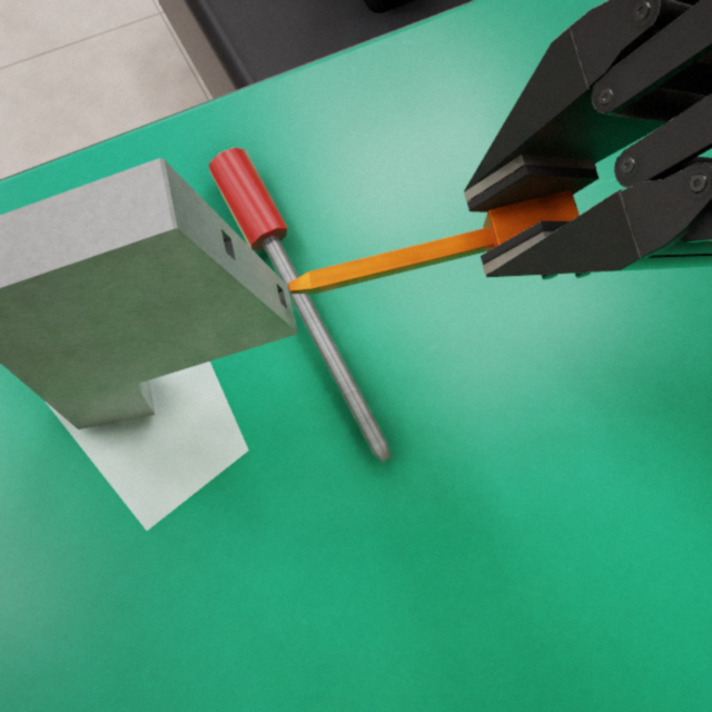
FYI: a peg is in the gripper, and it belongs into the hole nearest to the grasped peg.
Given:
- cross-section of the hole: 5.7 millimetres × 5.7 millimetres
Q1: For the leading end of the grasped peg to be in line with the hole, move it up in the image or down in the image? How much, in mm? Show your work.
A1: Leading end at [288, 288], hole at [281, 296]
Gap along the axis ≈ 2.8 mm
Pushed straight in, it lands at [279, 291]
Its miss has a component of 5.2 px up in the image
Scale that way ≈ 3.84 px/mm
Offset = 5.2 / 3.84 = 1.4 mm
So: 1.4 mm down

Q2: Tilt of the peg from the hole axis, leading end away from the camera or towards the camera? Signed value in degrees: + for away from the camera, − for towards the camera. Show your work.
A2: If it were straight, the peg would be seen about 78° from end-on
It's seen about 86° from end-on
Its rear end leans 86 - 78 = 8° away from the camera, so its leading end points towards the camera
So: -8

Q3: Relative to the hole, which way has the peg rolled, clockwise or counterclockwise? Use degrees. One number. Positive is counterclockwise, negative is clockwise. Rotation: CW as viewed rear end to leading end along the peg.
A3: 5

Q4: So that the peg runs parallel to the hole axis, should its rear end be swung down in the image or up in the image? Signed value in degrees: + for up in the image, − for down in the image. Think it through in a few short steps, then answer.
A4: Leading end at [288, 288]
50 mm back along its center line: [475, 242]
If it were straight, that would be at [475, 228]
The difference has a component of 13.1 px down in the image
At about 3.94 px/mm, that's 13.1 / 3.94 = 3.3 mm
Its rear end leans asin(3.3 / 50) = 4° that way, so its leading end points up in the image
So: 4

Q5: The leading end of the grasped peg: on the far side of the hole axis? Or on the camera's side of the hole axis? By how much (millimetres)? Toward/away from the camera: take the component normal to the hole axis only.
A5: 1.5 mm to the camera's side
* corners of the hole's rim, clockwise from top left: [276, 283], [282, 289], [287, 309], [280, 303]
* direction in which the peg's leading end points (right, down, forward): [-0.97, 0.24, 0.01]
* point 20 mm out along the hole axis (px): [353, 273]
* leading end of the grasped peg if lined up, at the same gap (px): [291, 293]
